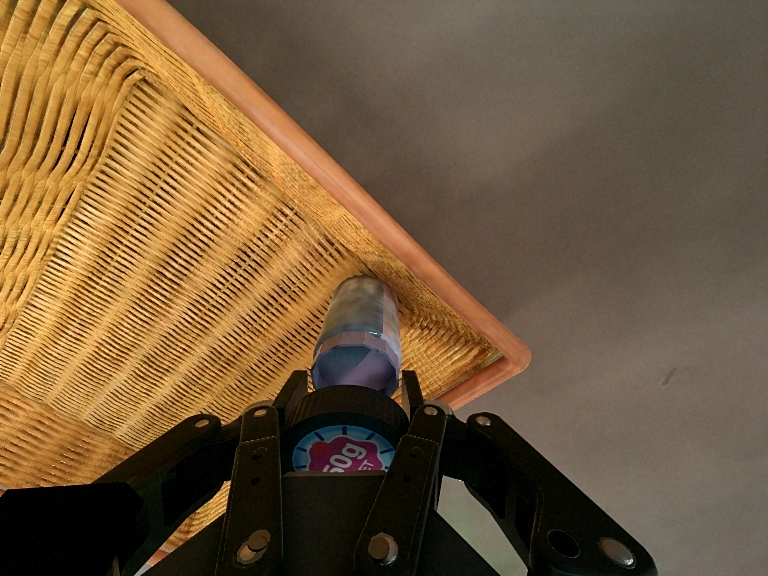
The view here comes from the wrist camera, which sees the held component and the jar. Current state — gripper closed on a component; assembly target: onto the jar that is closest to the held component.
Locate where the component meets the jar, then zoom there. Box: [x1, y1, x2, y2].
[260, 320, 470, 530]
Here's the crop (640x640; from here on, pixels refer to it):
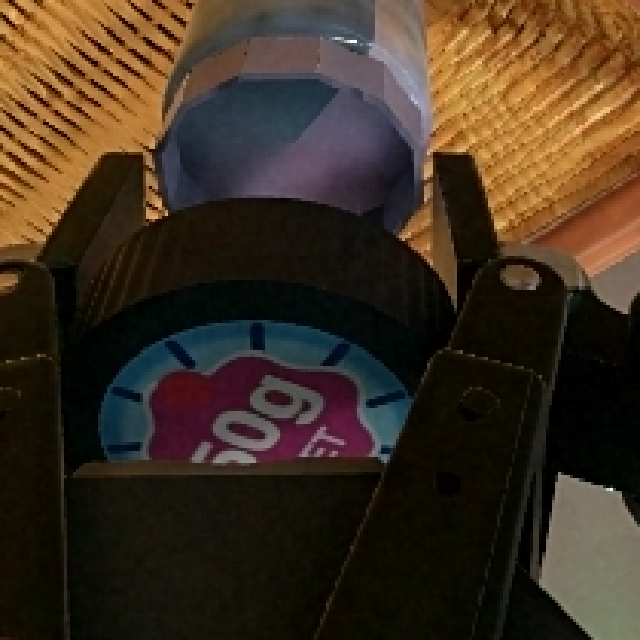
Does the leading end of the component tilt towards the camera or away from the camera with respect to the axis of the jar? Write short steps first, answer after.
Leading end at (270, 342)
10 mm back along its center line: (261, 410)
If it were straight, that would be at (260, 413)
The difference has a component of 3.1 px towards the camera
At about 4.95 px/mm, that's 3.1 / 4.95 = 0.6 mm
Its back end leans asin(0.6 / 10) = 3° that way, so its leading end points away from the camera
Answer: Away
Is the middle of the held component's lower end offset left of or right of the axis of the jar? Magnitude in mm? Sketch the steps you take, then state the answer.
Leading end at (270, 342), jar at (289, 180)
Gap along the axis ≈ 29.6 mm
Pushed straight on, it lands at (291, 182)
Its miss has a component of 2.1 px right
Scale that way ≈ 6.02 px/mm
Offset = 2.1 / 6.02 = 0.3 mm
Answer: Right, 0.3 mm
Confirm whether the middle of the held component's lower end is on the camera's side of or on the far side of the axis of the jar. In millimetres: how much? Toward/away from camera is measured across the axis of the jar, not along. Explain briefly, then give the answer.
Leading end at (270, 342), jar at (289, 180)
Gap along the axis ≈ 29.6 mm
Pushed straight on, it lands at (291, 182)
Its miss has a component of 2.3 px away from the camera
Scale that way ≈ 4.47 px/mm
Offset = 2.3 / 4.47 = 0.5 mm
Answer: Far side, 0.5 mm
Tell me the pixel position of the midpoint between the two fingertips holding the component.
(295, 204)
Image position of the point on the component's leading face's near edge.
(290, 195)
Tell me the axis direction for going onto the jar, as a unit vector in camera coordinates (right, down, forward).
[0.01, -0.45, 0.89]
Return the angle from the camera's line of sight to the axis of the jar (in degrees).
45°
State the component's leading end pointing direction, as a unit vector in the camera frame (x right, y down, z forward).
[-0.01, -0.40, 0.92]
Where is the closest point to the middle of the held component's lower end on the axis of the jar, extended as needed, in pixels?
(267, 339)
